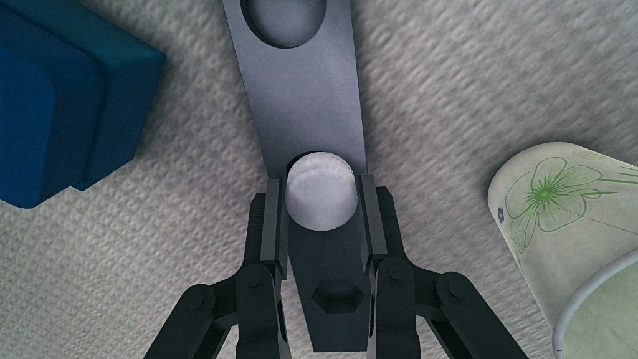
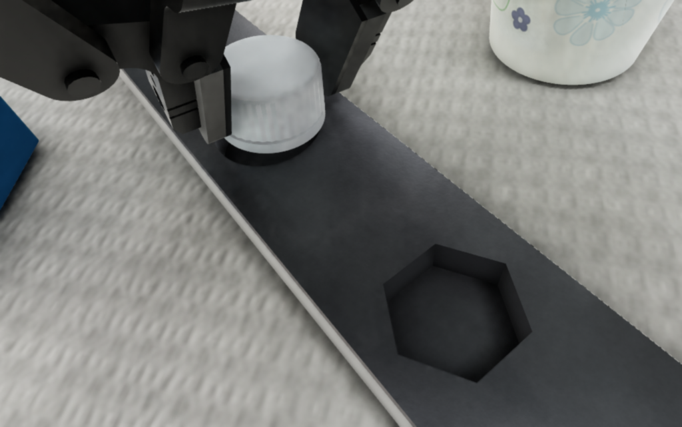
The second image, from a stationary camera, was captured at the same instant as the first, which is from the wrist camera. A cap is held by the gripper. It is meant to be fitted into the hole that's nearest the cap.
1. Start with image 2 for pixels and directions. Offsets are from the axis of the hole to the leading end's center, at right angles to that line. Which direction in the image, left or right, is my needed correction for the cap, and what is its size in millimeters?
Left, 2.0 mm
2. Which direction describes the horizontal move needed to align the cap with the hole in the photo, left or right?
Left
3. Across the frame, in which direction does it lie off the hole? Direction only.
right
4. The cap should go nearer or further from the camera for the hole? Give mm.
Nearer, 1.2 mm.
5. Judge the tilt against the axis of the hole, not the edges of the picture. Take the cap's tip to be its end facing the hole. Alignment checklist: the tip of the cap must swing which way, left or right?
right
